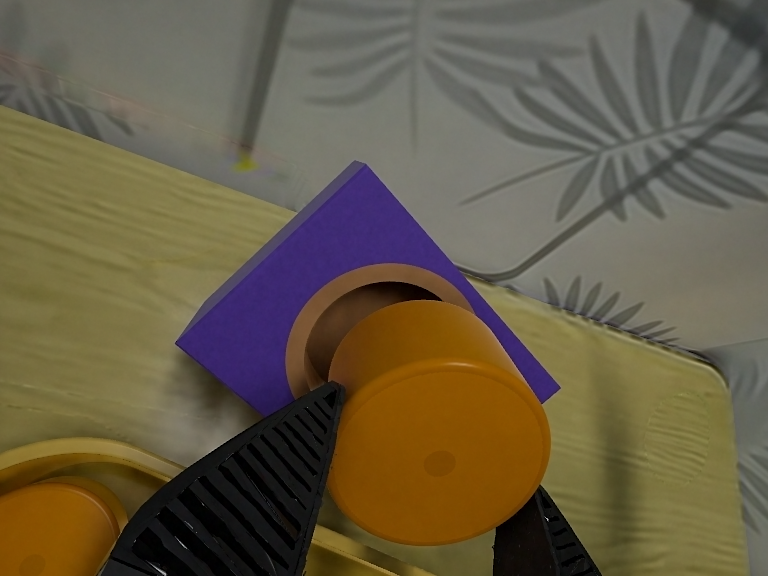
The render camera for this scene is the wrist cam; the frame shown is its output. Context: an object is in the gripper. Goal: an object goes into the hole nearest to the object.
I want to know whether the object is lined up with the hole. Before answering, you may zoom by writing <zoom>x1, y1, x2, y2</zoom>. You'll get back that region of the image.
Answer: <zoom>220, 206, 590, 576</zoom>
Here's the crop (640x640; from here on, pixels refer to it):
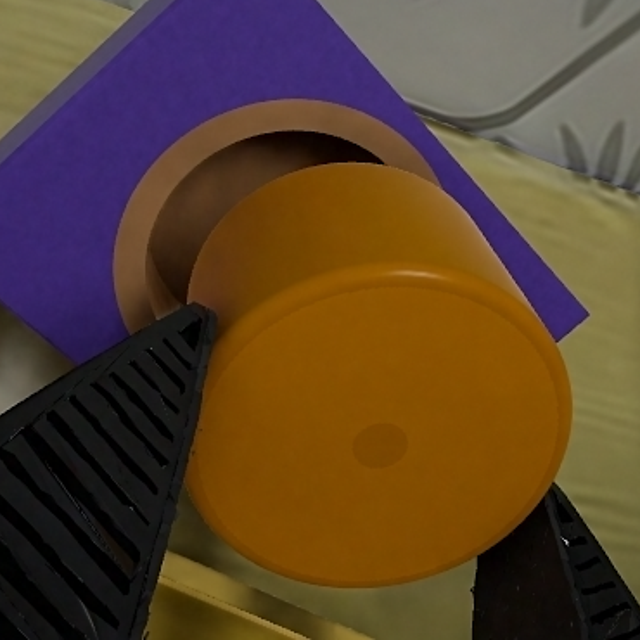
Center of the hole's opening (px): (288, 266)
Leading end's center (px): (340, 300)
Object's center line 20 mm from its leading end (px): (359, 369)
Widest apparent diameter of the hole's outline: 283 px
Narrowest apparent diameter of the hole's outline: 254 px
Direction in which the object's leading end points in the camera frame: [-0.08, -0.35, 0.93]
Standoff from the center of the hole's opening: 19.6 mm
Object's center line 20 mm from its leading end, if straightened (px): (368, 361)
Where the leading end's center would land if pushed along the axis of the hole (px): (320, 253)

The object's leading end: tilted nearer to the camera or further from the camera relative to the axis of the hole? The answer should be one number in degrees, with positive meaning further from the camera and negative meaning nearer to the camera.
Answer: -3

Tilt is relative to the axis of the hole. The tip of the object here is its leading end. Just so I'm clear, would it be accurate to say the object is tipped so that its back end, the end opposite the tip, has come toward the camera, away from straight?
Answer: No

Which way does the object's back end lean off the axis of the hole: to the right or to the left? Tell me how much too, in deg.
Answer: 5° left

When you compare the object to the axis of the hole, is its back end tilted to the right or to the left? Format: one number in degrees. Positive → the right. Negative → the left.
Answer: -5
